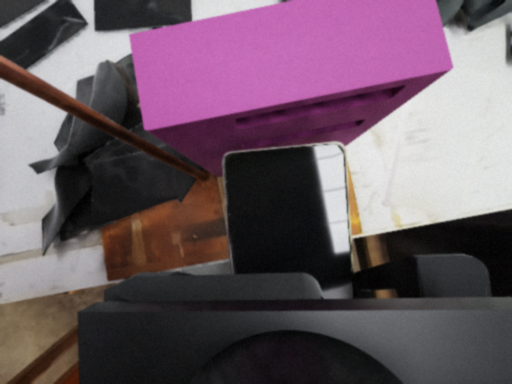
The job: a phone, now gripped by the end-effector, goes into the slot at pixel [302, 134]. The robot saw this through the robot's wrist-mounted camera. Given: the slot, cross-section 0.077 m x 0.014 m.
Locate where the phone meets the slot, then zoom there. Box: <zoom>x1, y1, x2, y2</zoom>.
<zoom>150, 40, 430, 320</zoom>
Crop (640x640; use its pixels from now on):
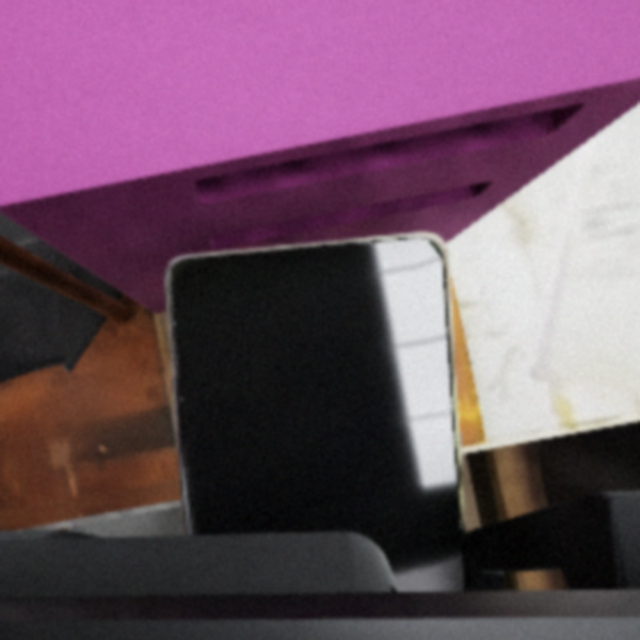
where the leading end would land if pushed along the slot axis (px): (294, 225)
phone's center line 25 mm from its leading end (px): (305, 336)
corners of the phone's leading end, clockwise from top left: (167, 254), (437, 227), (427, 235), (178, 259)
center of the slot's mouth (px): (347, 216)
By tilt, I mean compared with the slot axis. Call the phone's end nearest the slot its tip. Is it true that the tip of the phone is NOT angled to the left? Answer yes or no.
yes
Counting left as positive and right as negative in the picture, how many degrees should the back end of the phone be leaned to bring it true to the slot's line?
-7°
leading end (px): (298, 244)
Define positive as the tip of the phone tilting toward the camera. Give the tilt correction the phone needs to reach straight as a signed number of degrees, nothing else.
-5
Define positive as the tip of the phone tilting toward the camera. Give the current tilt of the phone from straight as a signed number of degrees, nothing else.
5
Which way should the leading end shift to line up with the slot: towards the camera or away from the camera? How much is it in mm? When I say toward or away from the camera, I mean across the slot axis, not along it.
Unclear from this view: somewhere between 0.0 mm and 10.0 mm away. A closer look or another angle would help.
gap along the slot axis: 5.5 mm
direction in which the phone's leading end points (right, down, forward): [-0.08, -1.00, -0.03]
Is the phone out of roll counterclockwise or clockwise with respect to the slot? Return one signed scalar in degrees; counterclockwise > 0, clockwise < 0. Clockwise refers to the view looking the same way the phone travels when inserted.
+7
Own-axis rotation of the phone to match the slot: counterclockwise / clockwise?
clockwise
